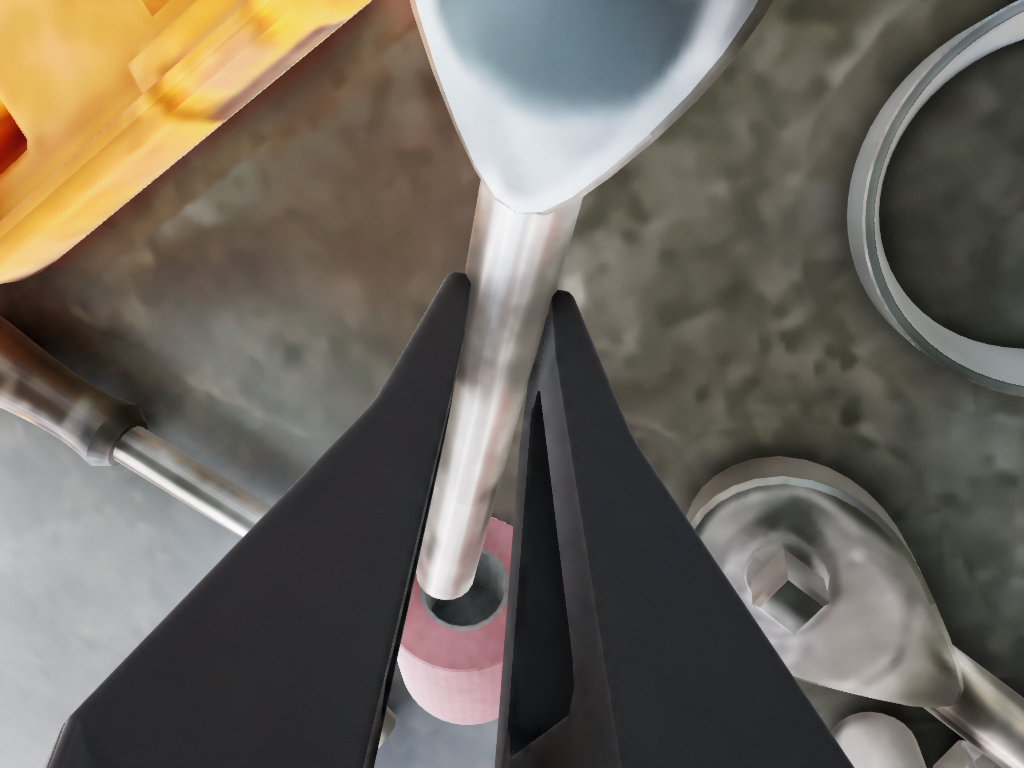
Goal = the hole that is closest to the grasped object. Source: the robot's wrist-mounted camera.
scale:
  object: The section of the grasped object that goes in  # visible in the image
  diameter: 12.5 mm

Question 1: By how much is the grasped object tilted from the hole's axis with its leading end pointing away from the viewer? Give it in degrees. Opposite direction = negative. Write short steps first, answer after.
Leading end at (444, 577)
50 mm back along its center line: (479, 423)
If it were straight, that would be at (426, 448)
The difference has a component of 21.9 px away from the viewer
At about 4.79 px/mm, that's 21.9 / 4.79 = 4.6 mm
Its tail end leans asin(4.6 / 50) = 5° that way, so its leading end points toward the viewer
Final answer: -5
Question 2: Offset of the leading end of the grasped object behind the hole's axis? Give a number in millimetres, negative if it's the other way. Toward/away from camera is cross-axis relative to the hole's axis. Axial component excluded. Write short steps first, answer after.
Leading end at (444, 577), hole at (464, 586)
Gap along the axis ≈ 3.8 mm
Pushed straight in, it lands at (445, 584)
Its miss has a component of 4.1 px away from the viewer
Scale that way ≈ 4.22 px/mm
Offset = 4.1 / 4.22 = 1.0 mm
Final answer: +1.0
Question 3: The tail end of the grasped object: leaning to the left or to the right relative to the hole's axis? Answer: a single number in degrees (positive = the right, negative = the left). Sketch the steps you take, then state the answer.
Leading end at (444, 577)
50 mm back along its center line: (479, 423)
If it were straight, that would be at (426, 448)
The difference has a component of 55.9 px to the right
At about 5.89 px/mm, that's 55.9 / 5.89 = 9.5 mm
Its tail end leans asin(9.5 / 50) = 11° that way, so its leading end points to the left
Final answer: +11
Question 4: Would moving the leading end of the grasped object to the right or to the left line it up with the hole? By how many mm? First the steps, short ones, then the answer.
Leading end at (444, 577), hole at (464, 586)
Gap along the axis ≈ 3.8 mm
Pushed straight in, it lands at (445, 584)
Its miss has a component of 18.6 px to the left
Scale that way ≈ 4.52 px/mm
Offset = 18.6 / 4.52 = 4.1 mm
Final answer: right, 4.1 mm
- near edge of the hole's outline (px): (469, 625)
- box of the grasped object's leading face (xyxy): [415, 553, 472, 603]
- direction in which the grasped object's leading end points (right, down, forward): [-0.18, 0.71, 0.68]
